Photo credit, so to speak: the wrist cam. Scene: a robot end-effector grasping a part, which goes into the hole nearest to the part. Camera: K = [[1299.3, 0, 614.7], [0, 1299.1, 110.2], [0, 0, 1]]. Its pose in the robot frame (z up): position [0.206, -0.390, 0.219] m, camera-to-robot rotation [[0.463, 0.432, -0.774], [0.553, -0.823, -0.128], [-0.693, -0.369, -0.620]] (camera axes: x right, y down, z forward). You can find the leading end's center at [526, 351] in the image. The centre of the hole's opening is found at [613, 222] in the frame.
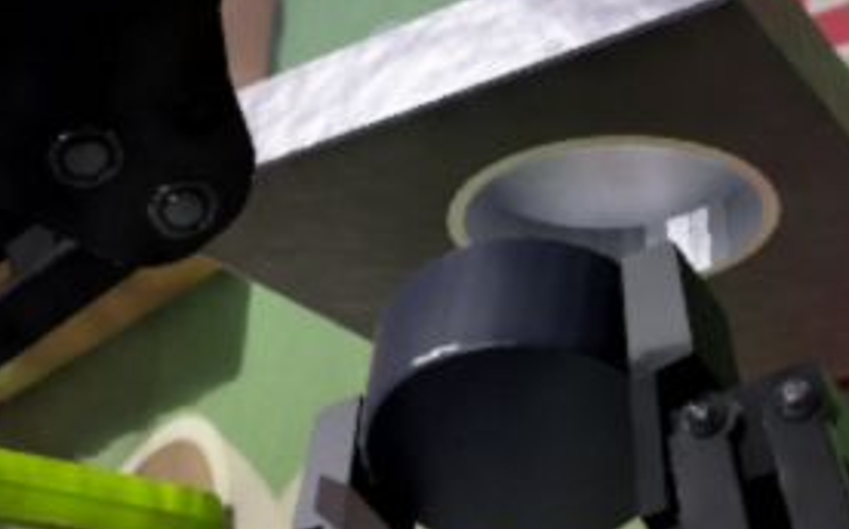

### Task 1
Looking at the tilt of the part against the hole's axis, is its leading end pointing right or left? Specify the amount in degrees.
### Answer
1° right
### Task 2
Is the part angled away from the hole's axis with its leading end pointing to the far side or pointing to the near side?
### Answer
far side
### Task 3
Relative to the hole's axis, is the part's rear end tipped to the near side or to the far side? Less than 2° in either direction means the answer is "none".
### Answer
near side
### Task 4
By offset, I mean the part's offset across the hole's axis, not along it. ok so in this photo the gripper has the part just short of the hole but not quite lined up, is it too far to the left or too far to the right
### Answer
too far to the left
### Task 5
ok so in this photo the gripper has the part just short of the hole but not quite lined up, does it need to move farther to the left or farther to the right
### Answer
farther to the right
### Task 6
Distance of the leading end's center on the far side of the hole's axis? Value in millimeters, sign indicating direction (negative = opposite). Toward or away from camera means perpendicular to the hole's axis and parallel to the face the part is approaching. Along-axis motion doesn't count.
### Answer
-10
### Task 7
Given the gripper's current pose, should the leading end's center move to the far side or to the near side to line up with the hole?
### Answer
far side
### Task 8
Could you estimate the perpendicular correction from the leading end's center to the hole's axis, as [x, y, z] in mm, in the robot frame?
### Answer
[1.1, 1.4, -16.5]
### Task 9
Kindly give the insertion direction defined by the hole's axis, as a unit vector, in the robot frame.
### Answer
[-0.80, 0.60, 0.00]
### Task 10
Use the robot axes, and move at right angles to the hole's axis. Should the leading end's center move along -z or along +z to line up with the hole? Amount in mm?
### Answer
17 mm -z
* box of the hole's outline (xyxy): [464, 145, 764, 286]
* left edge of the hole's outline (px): [463, 226]
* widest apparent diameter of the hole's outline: 300 px
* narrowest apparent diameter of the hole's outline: 141 px
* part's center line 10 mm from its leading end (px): [523, 407]
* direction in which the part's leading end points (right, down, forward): [-0.02, -0.57, 0.82]
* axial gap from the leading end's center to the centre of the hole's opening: 25 mm
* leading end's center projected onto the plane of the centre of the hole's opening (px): [525, 191]
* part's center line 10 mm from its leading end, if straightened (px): [526, 423]
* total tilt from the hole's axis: 22°
